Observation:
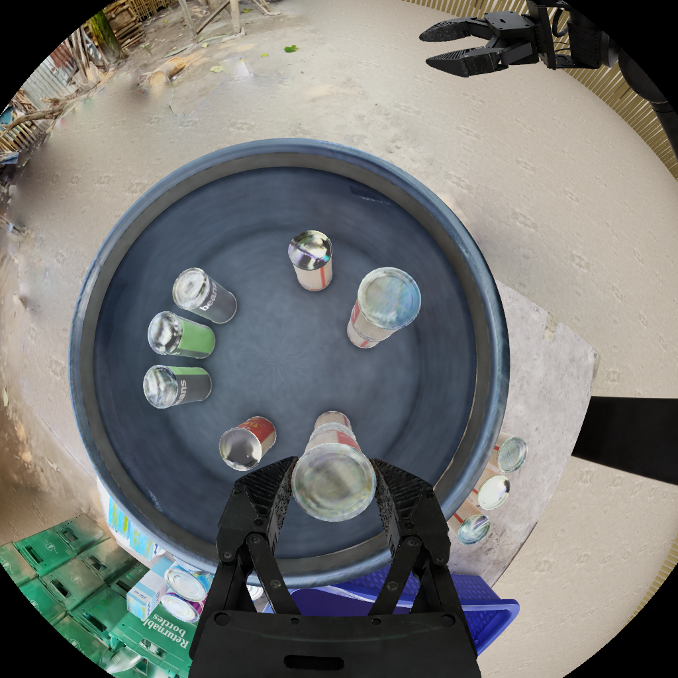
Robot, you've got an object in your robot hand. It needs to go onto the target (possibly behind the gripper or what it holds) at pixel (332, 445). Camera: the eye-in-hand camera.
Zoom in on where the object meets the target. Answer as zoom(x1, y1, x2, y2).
zoom(240, 380, 410, 550)
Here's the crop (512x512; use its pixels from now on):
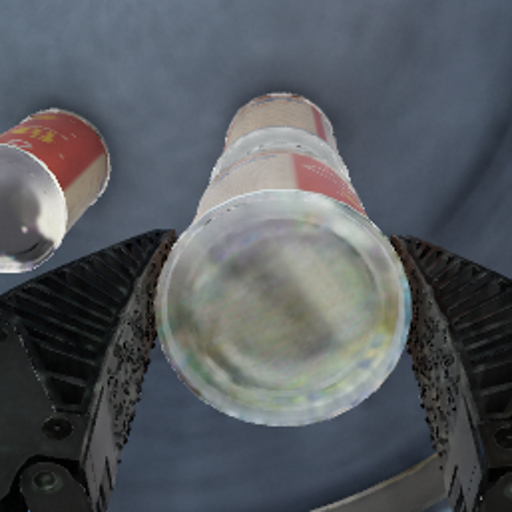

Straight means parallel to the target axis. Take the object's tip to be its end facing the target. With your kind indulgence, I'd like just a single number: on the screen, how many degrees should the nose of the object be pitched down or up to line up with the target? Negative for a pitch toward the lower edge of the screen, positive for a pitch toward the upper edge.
+6°

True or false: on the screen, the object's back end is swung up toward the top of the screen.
True

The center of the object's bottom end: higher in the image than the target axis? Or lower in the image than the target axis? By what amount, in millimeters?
2 mm higher

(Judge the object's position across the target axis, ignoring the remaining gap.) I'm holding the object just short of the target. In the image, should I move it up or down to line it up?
down

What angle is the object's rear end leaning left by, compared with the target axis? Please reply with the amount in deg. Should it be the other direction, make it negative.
0

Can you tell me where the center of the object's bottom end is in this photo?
(280, 230)

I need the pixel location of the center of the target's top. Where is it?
(279, 195)

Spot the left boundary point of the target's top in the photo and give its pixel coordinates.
(207, 194)

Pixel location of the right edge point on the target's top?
(352, 194)

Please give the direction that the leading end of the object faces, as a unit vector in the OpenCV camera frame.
[-0.03, 0.22, 0.97]

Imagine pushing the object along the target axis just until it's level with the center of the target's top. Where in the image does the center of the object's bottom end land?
(281, 189)

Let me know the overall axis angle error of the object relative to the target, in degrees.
6
